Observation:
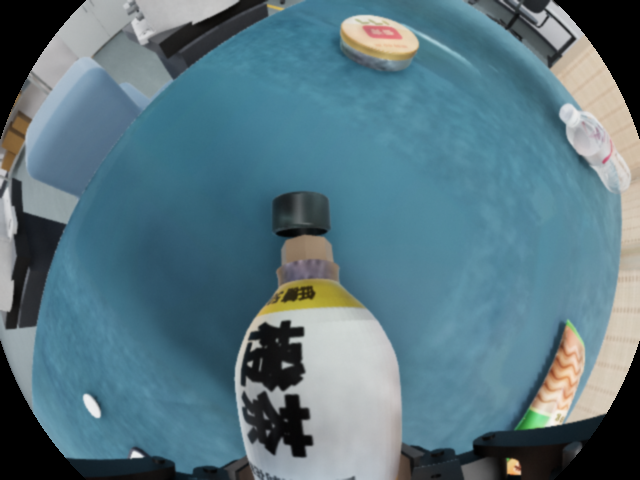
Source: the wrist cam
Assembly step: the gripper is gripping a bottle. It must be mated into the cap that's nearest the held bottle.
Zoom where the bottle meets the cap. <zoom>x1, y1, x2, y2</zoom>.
<zoom>200, 160, 470, 430</zoom>
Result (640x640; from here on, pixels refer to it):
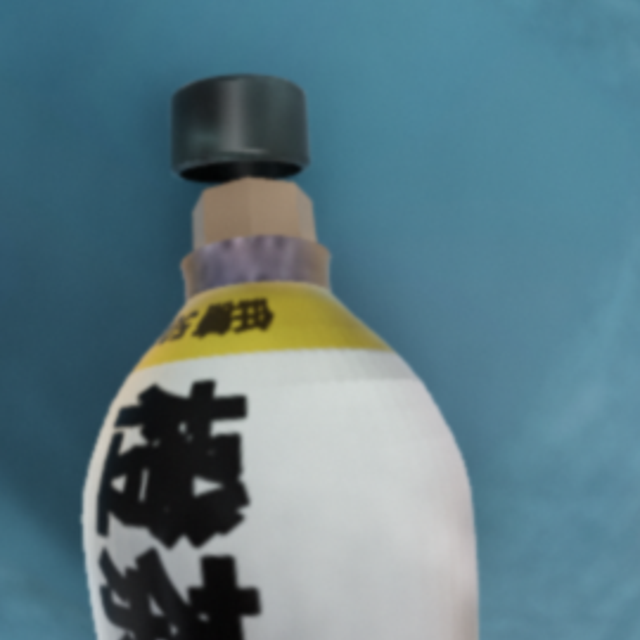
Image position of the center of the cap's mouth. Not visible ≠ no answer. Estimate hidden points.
[240, 172]
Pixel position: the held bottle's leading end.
[252, 206]
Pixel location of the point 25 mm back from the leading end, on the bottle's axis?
[260, 324]
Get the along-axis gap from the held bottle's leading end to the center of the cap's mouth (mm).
7 mm
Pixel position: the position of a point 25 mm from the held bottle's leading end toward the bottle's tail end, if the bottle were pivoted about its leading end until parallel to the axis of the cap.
[258, 327]
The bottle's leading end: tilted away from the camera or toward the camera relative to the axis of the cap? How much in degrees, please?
away, 20°
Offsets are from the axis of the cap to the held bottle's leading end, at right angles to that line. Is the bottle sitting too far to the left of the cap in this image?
No
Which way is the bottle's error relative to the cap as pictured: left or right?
Right
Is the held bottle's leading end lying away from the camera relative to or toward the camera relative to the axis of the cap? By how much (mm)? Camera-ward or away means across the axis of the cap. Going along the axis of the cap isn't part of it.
Hard to tell from this view: probably between 4 mm toward and 8 mm away. I'd look again from closer, or from another side.
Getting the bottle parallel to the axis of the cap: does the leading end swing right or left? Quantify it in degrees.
right, 1°
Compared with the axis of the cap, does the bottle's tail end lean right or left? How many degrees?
right, 1°
